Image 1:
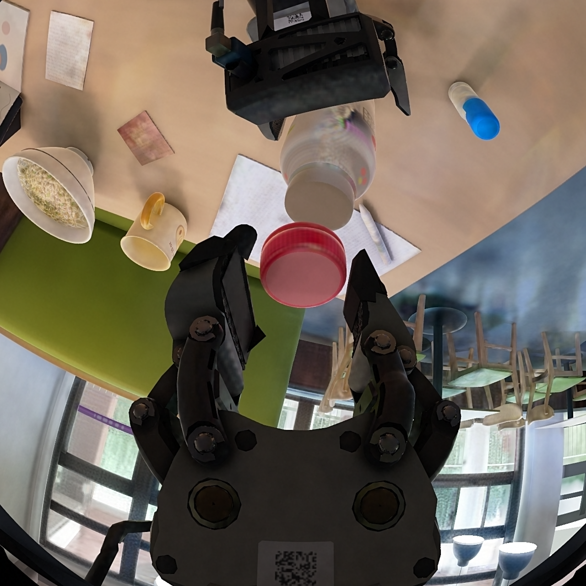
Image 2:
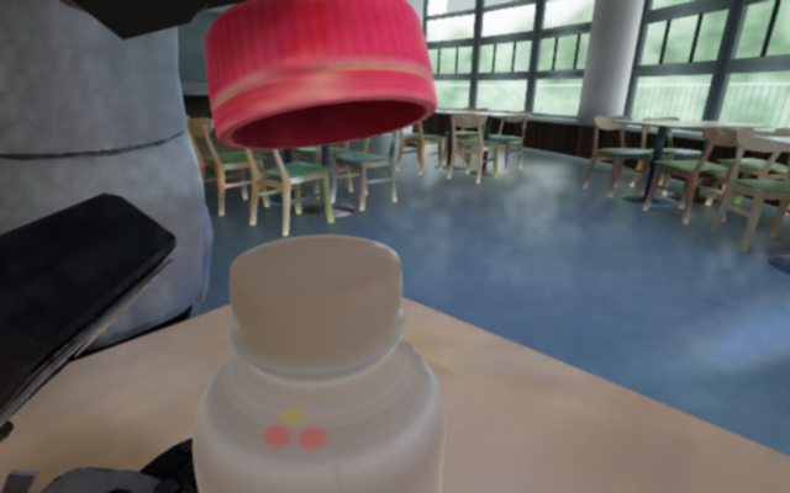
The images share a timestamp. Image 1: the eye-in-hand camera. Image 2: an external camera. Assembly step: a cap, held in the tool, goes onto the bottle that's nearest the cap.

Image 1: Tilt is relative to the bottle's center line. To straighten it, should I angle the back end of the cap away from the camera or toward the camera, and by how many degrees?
Away from the camera, 15 degrees
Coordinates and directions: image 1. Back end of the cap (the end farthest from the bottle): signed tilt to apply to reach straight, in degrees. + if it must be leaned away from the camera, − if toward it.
15°
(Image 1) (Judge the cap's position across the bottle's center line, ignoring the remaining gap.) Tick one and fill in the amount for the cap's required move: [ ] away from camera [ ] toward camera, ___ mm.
Toward camera, 6.0 mm
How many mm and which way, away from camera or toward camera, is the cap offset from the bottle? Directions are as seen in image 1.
6.0 mm away from the camera.
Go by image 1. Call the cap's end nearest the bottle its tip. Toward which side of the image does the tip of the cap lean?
Left
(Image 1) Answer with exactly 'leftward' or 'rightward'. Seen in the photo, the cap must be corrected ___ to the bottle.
rightward
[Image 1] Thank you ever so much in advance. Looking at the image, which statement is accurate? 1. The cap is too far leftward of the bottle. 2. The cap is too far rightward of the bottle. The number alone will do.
1
